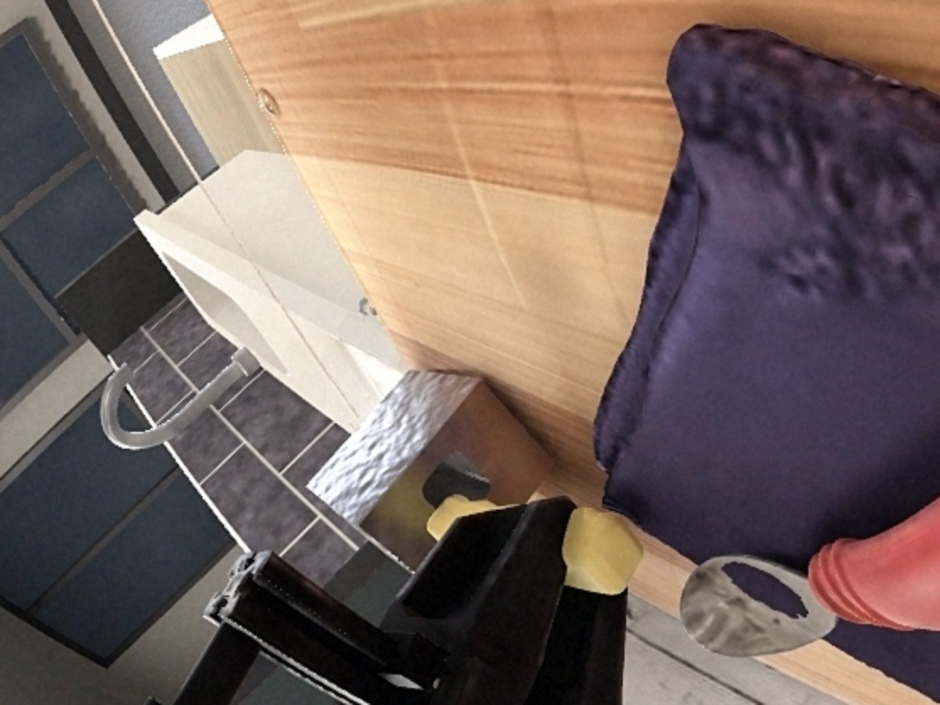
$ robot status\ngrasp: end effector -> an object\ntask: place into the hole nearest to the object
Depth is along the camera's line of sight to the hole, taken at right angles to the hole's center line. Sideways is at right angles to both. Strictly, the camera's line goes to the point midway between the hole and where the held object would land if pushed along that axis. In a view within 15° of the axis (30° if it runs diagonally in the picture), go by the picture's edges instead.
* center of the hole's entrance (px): [457, 488]
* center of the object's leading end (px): [451, 525]
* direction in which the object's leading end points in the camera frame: [-0.54, 0.20, 0.82]
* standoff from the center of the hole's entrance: 3.3 mm
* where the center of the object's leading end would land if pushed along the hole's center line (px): [444, 522]
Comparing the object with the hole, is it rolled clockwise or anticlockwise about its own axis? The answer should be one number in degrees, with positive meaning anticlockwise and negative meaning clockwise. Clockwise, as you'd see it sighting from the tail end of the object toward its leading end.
-2
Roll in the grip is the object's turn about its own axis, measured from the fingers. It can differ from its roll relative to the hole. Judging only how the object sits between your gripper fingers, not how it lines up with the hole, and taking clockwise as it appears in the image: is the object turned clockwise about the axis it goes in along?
Yes
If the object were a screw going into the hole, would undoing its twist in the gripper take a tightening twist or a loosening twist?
It would take a loosening twist of 4 degrees.
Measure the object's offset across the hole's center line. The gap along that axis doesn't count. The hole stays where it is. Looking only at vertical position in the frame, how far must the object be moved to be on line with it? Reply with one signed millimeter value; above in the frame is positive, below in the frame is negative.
+8.8 mm
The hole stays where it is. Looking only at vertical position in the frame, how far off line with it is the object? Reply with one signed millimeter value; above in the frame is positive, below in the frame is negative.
-8.8 mm
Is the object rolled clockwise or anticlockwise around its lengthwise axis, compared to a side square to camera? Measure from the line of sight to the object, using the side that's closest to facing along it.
clockwise
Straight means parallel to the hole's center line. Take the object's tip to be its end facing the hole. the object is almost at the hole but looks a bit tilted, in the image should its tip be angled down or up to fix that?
its tip should be angled up.
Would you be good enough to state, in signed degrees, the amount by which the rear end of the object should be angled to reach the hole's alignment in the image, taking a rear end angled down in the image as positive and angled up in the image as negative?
+9°
